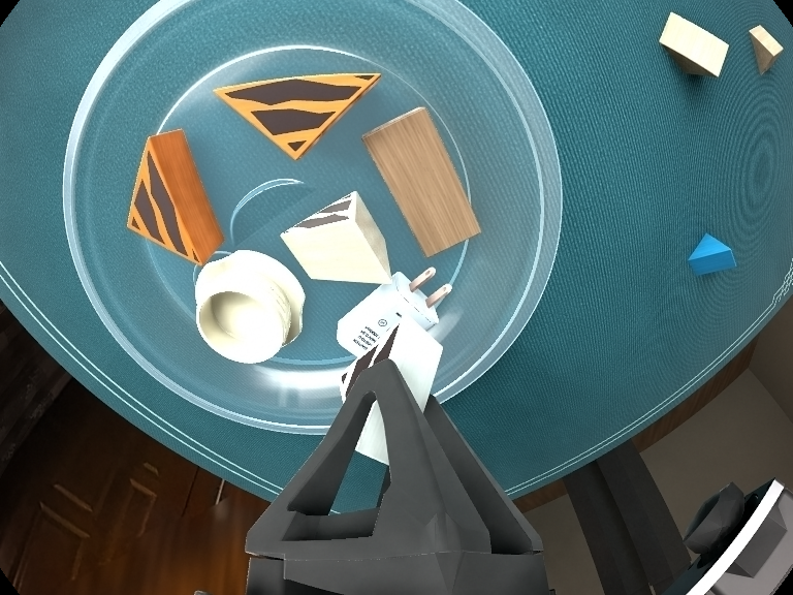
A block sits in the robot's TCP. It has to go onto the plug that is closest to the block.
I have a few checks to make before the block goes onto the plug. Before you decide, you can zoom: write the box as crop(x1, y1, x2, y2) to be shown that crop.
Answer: crop(280, 270, 490, 480)
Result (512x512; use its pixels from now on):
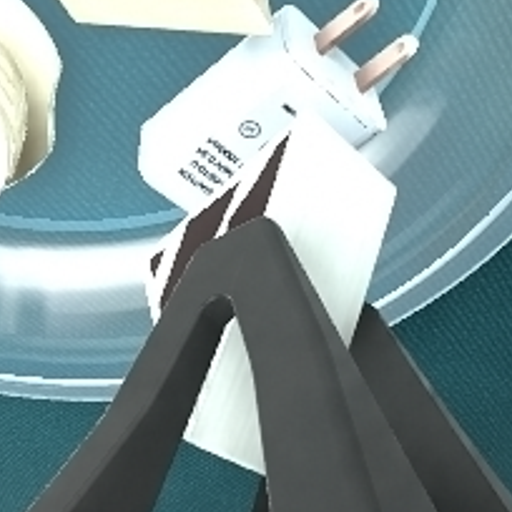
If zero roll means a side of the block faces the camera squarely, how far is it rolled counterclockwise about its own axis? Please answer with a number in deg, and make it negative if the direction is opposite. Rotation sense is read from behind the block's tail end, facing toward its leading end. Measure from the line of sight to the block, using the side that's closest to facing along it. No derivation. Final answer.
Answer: 22
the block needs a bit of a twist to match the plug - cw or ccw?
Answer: ccw
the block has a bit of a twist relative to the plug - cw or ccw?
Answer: cw
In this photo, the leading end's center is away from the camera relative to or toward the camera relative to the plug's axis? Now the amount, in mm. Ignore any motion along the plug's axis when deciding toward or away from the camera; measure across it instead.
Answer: Away, 1.7 mm
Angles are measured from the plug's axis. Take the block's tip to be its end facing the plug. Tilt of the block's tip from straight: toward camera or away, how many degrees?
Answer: Away, 5°
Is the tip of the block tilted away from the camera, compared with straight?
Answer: Yes
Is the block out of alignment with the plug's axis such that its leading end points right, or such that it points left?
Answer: Left
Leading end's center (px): x=270, y=224
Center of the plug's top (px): x=262, y=157
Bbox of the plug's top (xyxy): [140, 51, 387, 245]
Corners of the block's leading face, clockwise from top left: x=137, y=259, x=307, y=104, x=396, y=187, x=238, y=323
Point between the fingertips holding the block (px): x=291, y=278
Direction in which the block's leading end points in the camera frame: [-0.29, -0.43, 0.86]
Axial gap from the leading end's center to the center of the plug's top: 17.2 mm
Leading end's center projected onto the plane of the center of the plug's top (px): x=263, y=164
